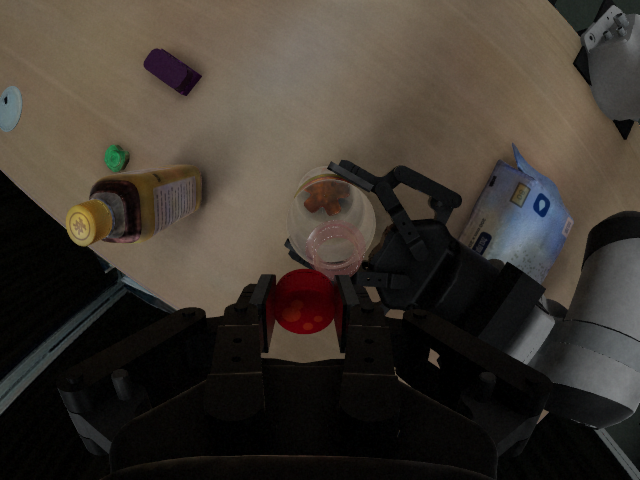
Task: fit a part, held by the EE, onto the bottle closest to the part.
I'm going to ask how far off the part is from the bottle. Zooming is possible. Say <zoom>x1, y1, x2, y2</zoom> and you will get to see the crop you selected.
<zoom>230, 240, 390, 400</zoom>
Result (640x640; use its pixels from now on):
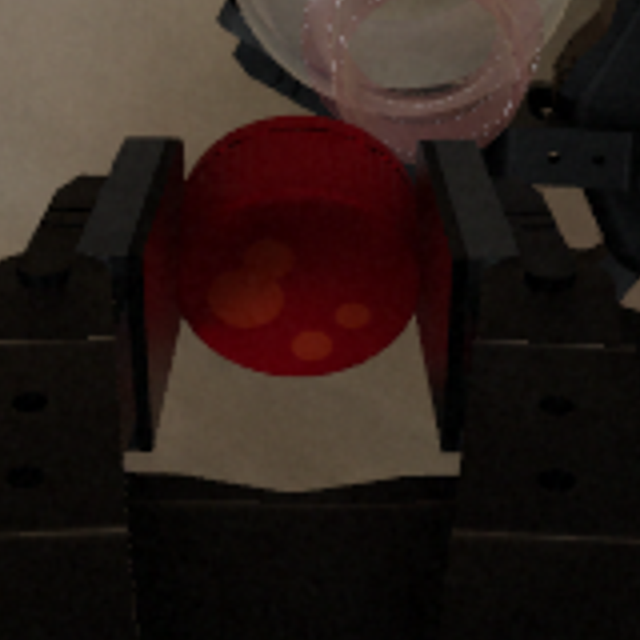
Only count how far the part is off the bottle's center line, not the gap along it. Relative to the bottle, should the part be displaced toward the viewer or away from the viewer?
Toward the viewer
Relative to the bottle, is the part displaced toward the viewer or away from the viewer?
Away from the viewer
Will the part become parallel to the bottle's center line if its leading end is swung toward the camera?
No
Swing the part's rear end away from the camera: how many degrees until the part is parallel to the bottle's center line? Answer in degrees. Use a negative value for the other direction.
-12
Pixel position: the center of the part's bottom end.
(298, 212)
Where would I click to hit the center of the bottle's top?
(429, 75)
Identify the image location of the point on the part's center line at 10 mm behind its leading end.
(299, 263)
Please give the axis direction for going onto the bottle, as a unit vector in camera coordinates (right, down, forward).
[-0.03, -0.28, 0.96]
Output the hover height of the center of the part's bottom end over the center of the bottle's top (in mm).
6.5 mm
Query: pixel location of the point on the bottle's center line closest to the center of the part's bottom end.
(433, 93)
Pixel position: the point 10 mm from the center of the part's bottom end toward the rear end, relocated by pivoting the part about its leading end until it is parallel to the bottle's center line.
(297, 248)
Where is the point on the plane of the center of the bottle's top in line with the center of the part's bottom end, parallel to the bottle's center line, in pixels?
(299, 190)
